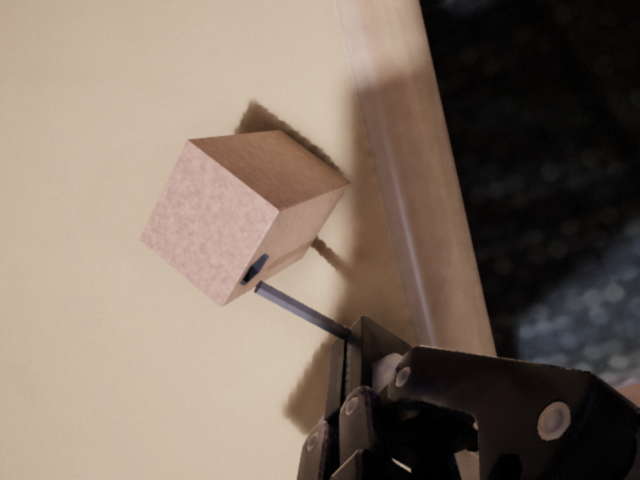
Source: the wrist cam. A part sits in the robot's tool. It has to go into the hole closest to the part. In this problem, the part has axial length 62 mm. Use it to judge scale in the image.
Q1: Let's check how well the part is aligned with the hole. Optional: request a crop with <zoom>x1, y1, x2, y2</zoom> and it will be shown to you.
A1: <zoom>220, 220, 350, 350</zoom>
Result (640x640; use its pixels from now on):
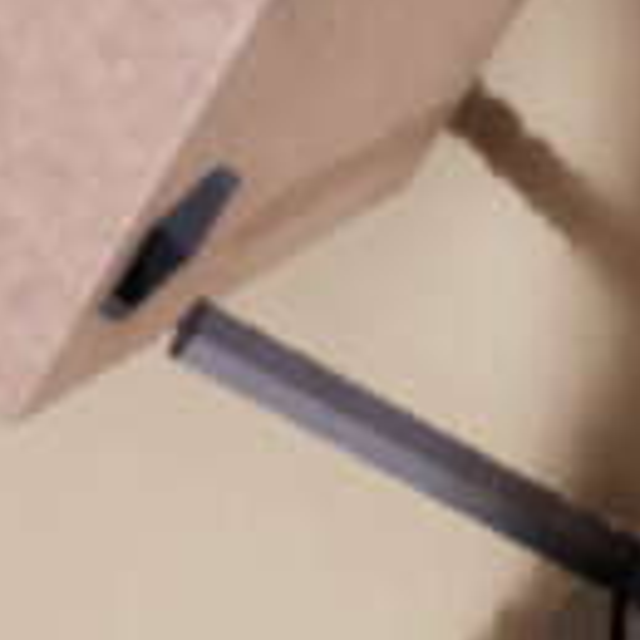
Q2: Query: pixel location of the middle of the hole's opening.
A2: (170, 244)
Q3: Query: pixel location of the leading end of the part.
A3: (187, 328)
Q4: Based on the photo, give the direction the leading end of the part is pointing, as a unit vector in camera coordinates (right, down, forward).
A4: [-0.80, -0.49, -0.34]
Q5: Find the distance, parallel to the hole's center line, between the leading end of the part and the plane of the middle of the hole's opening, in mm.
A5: 4 mm
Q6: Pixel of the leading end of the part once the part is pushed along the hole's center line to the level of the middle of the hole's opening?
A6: (141, 290)
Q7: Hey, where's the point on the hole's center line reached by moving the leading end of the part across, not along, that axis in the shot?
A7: (217, 282)
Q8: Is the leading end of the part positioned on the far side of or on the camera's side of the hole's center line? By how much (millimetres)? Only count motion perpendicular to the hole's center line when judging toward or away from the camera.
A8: 2 mm to the far side
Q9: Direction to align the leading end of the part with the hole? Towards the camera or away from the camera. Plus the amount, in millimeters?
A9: 2 mm towards
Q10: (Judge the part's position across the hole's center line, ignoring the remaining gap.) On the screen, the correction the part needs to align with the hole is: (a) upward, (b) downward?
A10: (a) upward
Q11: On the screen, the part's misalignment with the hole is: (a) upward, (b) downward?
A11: (b) downward
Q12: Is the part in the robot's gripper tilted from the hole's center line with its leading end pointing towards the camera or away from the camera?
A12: Towards
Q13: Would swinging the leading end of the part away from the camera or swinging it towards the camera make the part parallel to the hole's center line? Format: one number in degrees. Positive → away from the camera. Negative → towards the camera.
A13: 30
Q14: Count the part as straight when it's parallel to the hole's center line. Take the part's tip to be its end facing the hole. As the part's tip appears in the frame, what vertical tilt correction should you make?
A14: Tip tilted up
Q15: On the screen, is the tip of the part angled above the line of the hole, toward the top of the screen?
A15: No
